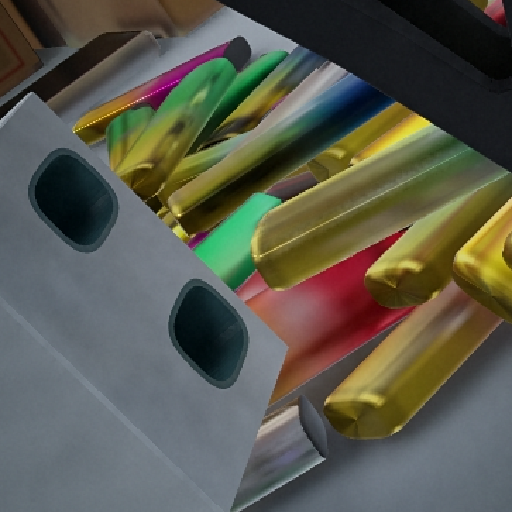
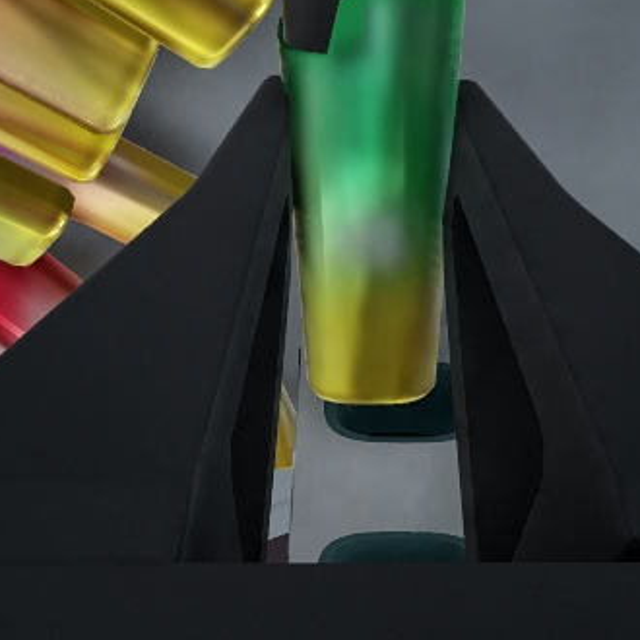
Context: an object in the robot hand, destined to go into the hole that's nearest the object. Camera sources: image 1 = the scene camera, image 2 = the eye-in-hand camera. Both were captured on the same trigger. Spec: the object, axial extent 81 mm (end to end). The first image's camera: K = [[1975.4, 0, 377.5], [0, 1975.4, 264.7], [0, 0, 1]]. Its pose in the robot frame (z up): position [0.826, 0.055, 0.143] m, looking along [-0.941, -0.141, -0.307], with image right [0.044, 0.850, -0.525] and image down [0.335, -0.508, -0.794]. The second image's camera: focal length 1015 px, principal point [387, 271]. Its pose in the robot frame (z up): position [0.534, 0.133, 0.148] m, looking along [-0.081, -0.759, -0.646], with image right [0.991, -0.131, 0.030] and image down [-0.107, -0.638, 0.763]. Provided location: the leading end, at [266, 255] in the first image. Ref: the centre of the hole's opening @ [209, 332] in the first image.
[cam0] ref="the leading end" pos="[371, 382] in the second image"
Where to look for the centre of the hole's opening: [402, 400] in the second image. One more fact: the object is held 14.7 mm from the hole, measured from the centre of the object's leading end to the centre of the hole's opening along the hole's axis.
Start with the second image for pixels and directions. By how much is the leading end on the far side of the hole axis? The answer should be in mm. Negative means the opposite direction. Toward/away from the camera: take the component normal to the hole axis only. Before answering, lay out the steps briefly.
The second image: leading end at [371, 382], hole at [402, 400]
The first image: leading end at [266, 255], hole at [209, 332]
Let g be the gap along the axis, d the offset away from the second image's camera, and s the offset to the right in the second image
s ≈ -5.5 mm
In the second image it looks 2.5 mm out along the axis: 0.37 g + 0.93 d + 0.04 s = 2.5
In the first image it looks 15.5 mm out along the axis: 0.91 g + 0.06 d - 0.42 s = 15.5
Solving: g = 14.7 mm, d = -2.9 mm
=> -2.9
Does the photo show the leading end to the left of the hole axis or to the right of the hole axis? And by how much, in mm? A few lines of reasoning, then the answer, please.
Leading end at [371, 382], hole at [402, 400]
Gap along the axis ≈ 14.7 mm
Pushed straight in, it lands at [370, 413]
Its miss has a component of 30.7 px left
Scale that way ≈ 5.58 px/mm
Offset = 30.7 / 5.58 = 5.5 mm
=> 5.5 mm left
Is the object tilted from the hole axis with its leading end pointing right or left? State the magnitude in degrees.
2° right
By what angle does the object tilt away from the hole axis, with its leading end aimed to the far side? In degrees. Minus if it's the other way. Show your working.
If it were straight, the object would be seen about 22° from end-on
It's seen about 35° from end-on
Its back end leans 35 - 22 = 13° to the far side, so its leading end points to the near side
=> -13
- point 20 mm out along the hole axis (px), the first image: [294, 260]
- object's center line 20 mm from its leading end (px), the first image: [369, 200]
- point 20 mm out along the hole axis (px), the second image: [407, 355]
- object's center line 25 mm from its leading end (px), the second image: [371, 284]
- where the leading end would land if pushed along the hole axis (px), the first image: [205, 308]
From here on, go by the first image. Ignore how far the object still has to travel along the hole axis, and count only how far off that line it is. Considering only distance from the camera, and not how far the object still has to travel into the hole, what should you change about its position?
Move it closer to the camera
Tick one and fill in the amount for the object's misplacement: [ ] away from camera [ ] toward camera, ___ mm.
Away from camera, 5.1 mm
